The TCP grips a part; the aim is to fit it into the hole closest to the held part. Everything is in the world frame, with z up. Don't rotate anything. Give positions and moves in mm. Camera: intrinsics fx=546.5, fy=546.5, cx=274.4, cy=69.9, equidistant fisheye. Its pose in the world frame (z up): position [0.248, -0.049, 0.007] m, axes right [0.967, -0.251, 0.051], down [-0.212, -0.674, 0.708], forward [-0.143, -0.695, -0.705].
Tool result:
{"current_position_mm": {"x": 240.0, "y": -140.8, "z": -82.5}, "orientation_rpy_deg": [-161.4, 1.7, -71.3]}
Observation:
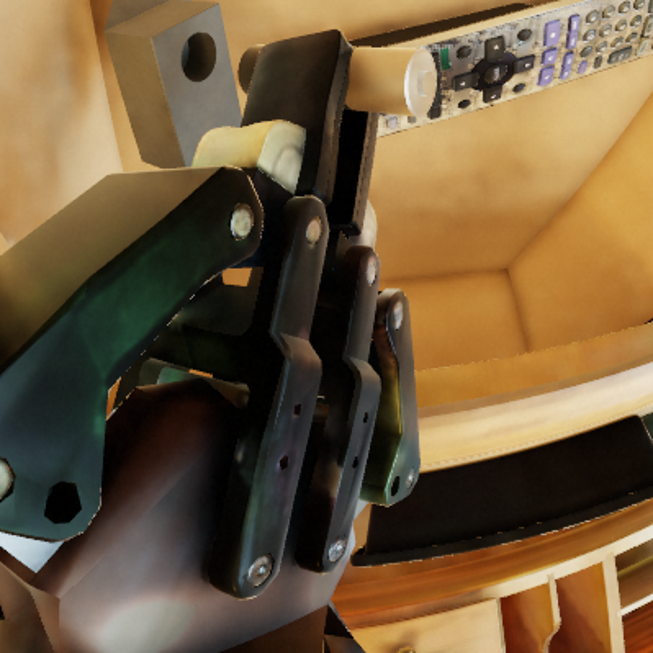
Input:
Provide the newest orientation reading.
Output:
[-161.4, 1.7, -71.3]
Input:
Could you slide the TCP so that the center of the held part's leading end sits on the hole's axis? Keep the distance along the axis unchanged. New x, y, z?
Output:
{"x": 243.2, "y": -144.7, "z": -86.6}
